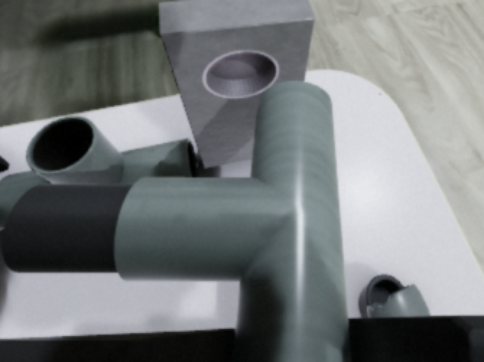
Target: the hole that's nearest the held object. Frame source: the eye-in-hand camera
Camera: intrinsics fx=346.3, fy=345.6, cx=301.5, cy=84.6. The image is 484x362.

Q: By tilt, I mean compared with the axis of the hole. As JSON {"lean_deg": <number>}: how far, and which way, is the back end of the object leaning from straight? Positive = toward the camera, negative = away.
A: {"lean_deg": 6}
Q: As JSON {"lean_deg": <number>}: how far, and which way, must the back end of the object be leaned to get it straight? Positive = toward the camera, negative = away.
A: {"lean_deg": -6}
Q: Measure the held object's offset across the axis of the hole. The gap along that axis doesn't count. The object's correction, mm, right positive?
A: -20 mm
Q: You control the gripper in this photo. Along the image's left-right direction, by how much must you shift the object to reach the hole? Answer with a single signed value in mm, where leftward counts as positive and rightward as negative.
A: +20 mm
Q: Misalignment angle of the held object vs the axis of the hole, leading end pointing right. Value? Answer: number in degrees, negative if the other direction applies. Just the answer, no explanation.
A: 14
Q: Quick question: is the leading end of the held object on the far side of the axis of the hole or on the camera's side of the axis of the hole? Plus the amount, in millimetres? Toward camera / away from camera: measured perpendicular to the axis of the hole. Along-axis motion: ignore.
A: camera's side, 2 mm
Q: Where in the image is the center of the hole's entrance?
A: (241, 76)
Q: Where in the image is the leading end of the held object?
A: (294, 104)
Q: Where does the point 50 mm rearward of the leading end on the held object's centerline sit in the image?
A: (293, 223)
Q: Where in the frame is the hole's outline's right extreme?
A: (276, 68)
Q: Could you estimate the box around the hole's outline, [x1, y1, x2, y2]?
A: [205, 52, 276, 96]
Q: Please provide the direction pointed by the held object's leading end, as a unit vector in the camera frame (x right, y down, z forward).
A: [0.00, -0.76, 0.65]
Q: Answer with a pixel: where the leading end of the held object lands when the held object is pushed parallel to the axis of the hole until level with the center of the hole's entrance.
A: (282, 63)
